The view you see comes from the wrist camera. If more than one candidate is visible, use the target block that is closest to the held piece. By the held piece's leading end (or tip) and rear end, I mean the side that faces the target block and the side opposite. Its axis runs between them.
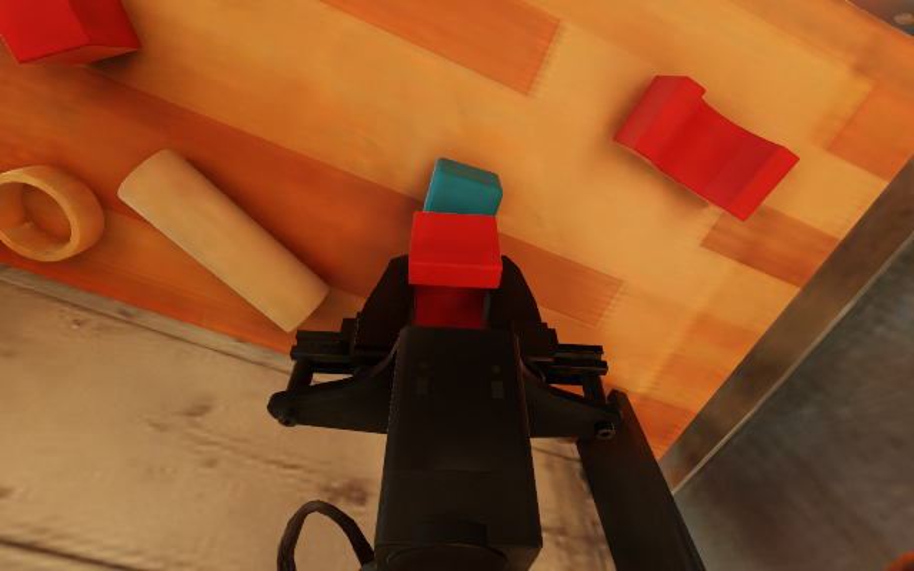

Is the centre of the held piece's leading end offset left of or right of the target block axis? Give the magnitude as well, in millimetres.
Right, 0.4 mm

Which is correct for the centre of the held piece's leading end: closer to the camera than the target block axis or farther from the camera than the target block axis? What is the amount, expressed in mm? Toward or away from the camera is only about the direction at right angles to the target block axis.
Farther, 6.0 mm

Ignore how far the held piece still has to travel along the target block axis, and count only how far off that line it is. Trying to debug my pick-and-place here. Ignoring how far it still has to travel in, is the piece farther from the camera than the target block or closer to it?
Farther

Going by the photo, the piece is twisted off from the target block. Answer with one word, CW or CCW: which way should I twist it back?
CW

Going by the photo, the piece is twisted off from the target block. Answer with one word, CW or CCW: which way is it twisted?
CCW

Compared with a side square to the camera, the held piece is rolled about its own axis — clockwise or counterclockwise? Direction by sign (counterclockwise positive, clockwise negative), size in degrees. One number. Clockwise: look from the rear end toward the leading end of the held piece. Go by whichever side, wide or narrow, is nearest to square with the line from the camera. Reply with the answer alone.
-3.5

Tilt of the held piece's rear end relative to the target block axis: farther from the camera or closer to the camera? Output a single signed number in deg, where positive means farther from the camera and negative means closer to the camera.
+16.7

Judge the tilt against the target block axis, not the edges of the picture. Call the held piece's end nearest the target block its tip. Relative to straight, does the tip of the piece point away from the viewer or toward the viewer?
toward
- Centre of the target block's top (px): [449, 248]
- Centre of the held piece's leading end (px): [449, 275]
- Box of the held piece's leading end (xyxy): [412, 209, 496, 327]
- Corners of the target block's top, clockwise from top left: [435, 171], [504, 191], [461, 315], [400, 299]
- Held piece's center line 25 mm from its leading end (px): [449, 321]
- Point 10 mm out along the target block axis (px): [449, 257]
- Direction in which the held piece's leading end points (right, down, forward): [-0.01, -0.68, 0.73]
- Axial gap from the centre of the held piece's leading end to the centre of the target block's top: 14.3 mm
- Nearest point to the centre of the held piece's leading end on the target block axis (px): [449, 261]
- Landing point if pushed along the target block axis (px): [450, 261]
